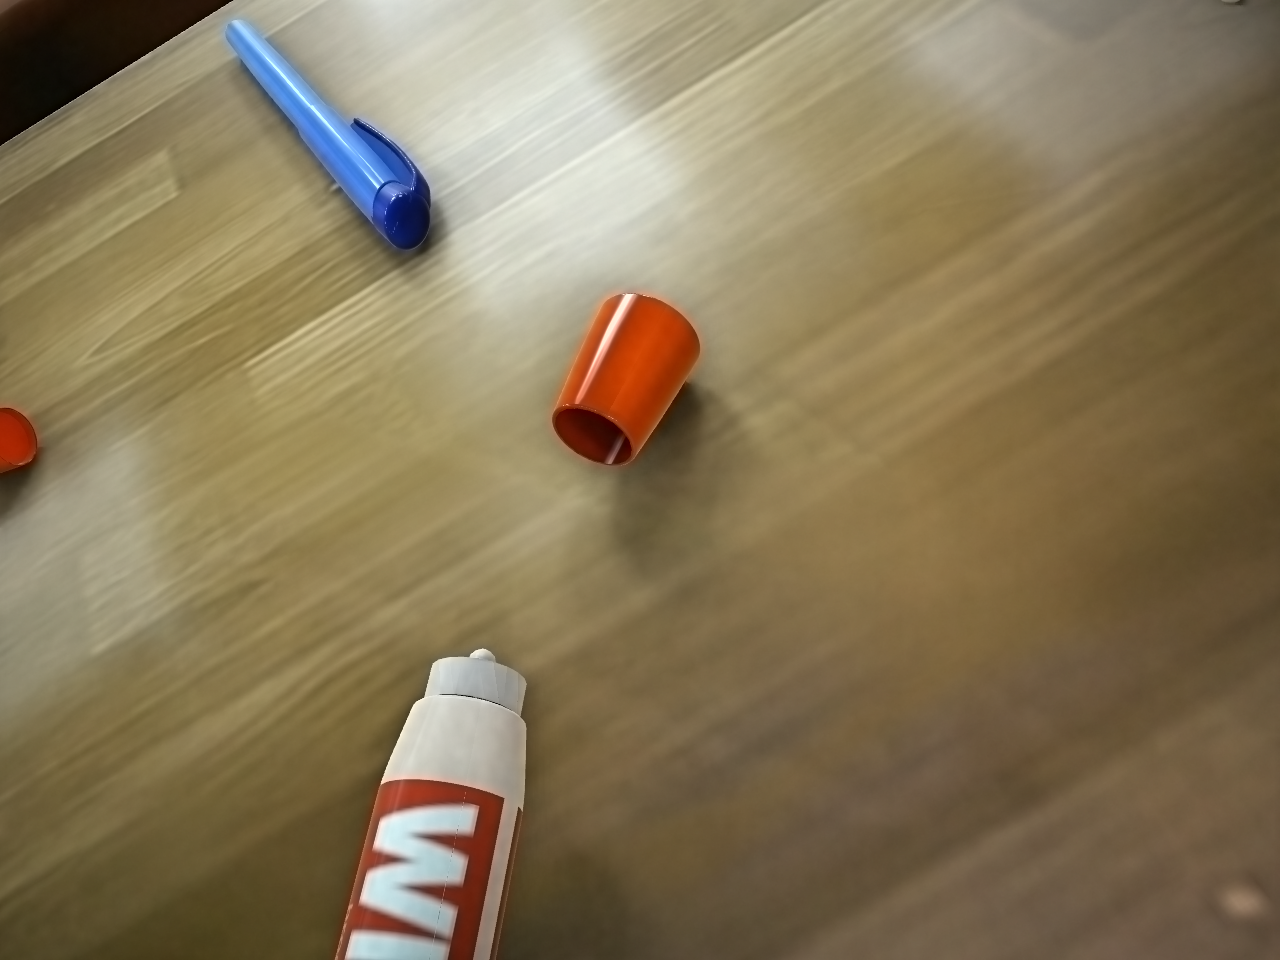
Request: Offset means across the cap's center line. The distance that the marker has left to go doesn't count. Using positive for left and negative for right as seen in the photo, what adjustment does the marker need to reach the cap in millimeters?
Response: +1.0 mm

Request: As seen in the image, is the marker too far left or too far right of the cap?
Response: Too far right

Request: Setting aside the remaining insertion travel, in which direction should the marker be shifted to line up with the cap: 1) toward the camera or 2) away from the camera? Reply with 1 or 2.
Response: 2

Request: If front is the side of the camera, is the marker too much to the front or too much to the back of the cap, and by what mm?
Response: Too much to the front, 4.3 mm.

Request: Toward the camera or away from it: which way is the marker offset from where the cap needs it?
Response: Toward

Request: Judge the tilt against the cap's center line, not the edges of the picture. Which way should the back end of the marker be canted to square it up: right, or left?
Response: It should be canted left.

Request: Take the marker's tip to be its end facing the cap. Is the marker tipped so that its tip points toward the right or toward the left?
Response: Its tip points toward the left.
